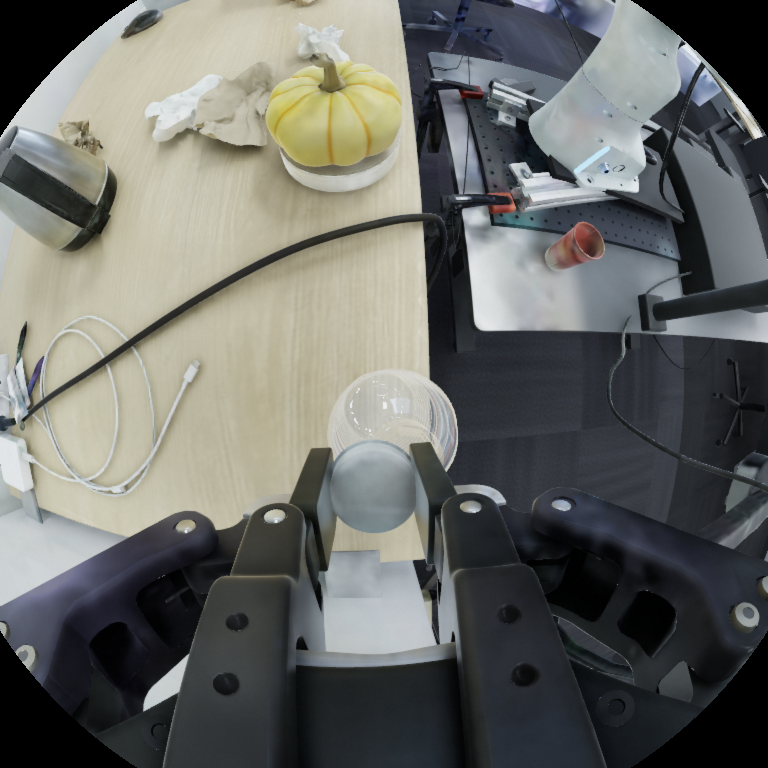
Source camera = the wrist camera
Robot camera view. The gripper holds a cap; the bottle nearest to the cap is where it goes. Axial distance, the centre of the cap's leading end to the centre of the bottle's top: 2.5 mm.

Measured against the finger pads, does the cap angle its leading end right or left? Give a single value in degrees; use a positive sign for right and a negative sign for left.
-1
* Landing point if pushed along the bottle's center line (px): (373,479)
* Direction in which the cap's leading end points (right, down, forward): [-0.05, -0.05, 1.00]
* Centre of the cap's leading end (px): (373,481)
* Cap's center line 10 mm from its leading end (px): (374,493)
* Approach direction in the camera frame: [-0.07, -0.03, 1.00]
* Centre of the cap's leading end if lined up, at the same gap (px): (408,463)

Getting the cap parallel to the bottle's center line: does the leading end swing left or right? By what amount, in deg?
Left, 1°

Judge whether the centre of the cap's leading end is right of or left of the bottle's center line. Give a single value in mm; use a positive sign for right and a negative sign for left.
-12.8

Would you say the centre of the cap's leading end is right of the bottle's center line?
No
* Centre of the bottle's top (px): (407,461)
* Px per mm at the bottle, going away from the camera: 2.8
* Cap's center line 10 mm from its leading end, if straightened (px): (374,492)

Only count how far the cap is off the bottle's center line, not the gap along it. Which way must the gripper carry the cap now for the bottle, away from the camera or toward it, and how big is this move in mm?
Toward the camera, 2.4 mm.

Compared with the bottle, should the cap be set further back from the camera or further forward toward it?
Further forward
